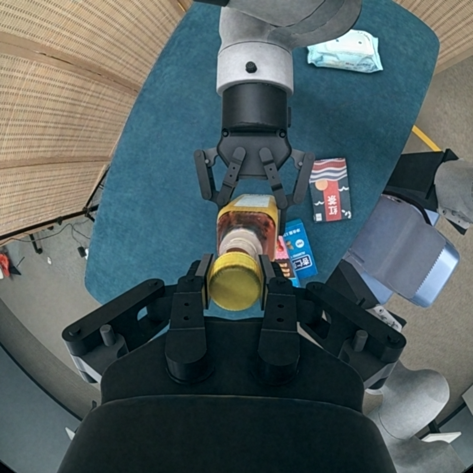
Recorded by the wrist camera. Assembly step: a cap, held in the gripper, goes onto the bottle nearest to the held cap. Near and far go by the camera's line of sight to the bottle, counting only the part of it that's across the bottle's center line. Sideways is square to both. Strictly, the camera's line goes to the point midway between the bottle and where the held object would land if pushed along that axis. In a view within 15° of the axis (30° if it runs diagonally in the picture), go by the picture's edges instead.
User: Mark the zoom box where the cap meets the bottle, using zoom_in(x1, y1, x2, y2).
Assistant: zoom_in(190, 210, 290, 310)
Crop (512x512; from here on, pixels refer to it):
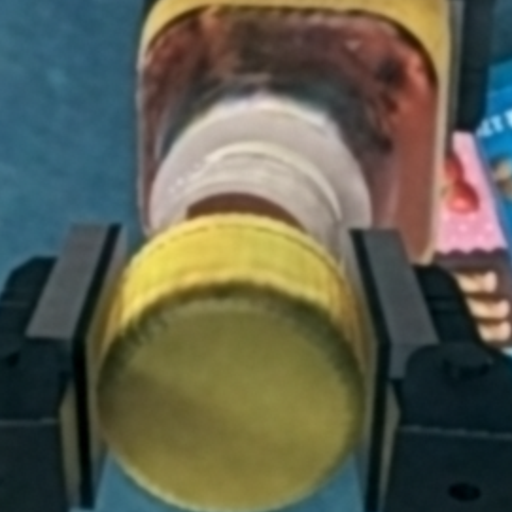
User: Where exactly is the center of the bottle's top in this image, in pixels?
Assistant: x=238, y=267
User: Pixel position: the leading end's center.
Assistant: x=233, y=322
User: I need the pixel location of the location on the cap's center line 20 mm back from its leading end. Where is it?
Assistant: x=231, y=409
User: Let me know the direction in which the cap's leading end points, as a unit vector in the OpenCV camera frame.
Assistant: [0.01, -0.34, 0.94]
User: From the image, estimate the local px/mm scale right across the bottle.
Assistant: 7.4
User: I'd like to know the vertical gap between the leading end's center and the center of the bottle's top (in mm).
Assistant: 12.8 mm
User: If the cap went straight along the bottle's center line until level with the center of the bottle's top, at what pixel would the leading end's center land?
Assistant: x=249, y=283
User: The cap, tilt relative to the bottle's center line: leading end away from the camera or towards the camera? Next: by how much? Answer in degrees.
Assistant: towards, 1 degree
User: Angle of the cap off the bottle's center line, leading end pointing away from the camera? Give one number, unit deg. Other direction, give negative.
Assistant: -1
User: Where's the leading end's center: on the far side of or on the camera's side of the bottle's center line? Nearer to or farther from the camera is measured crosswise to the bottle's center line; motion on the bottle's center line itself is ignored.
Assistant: far side
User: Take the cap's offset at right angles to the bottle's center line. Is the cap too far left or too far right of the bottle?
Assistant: right
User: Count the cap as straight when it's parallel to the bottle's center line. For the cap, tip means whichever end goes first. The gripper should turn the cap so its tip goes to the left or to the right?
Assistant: So the tip goes to the right.
